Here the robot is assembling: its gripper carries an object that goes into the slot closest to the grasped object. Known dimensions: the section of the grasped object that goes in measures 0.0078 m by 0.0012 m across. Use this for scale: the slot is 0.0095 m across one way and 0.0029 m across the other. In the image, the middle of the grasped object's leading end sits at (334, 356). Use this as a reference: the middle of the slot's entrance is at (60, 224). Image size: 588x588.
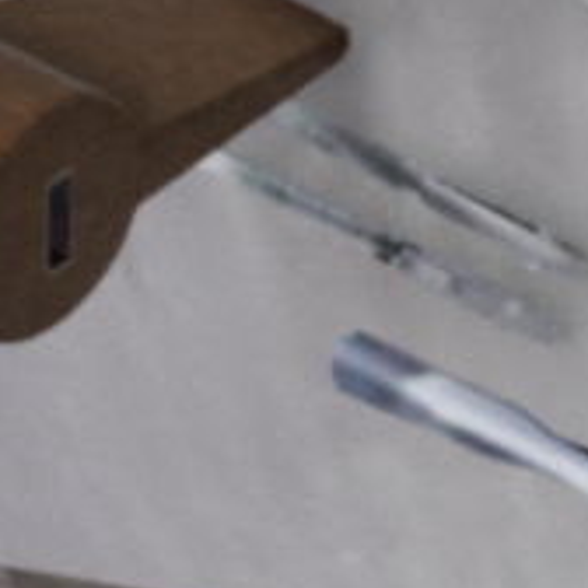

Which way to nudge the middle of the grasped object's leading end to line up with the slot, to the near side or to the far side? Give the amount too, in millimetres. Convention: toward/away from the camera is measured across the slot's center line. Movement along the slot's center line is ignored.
near side, 5.4 mm

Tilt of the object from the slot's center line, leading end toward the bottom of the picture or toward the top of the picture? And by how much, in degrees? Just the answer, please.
0°

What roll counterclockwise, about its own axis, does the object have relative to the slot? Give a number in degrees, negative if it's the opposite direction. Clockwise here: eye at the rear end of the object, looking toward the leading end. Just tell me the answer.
-3

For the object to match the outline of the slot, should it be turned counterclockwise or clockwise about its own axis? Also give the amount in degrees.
counterclockwise, 3°
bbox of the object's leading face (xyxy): [325, 324, 345, 385]
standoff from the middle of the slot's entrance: 25.5 mm
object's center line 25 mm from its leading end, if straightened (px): (557, 461)
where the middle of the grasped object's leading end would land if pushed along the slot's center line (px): (87, 239)
